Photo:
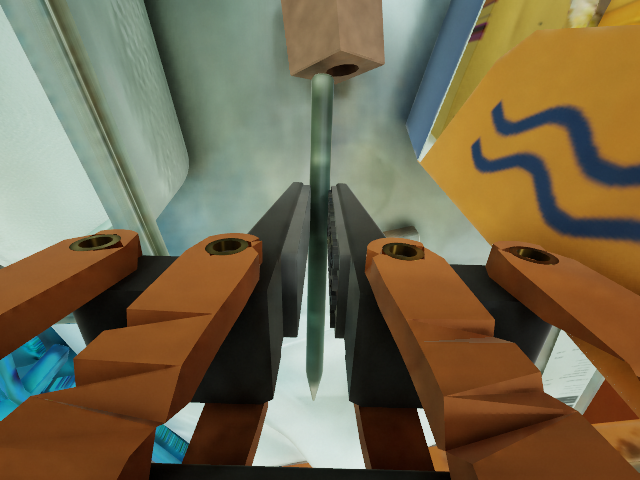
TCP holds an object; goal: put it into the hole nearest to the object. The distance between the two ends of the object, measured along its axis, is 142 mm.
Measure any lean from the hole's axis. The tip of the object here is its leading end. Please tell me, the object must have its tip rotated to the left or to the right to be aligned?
To the left.
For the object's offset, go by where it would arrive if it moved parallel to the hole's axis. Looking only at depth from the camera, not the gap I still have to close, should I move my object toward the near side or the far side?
Toward the far side.
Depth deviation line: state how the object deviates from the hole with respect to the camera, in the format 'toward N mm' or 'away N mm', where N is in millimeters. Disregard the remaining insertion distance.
toward 9.3 mm
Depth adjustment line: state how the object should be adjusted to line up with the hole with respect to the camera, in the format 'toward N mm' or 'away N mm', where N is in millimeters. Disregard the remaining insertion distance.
away 9.3 mm
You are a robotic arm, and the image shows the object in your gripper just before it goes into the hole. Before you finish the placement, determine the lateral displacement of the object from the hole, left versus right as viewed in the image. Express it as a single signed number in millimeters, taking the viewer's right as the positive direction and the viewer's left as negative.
-7.5 mm
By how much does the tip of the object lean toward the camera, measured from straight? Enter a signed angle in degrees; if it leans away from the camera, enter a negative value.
-2°
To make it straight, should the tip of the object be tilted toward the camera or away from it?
The tip should be tilted 2° toward the camera.
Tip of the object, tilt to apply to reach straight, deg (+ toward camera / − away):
2°
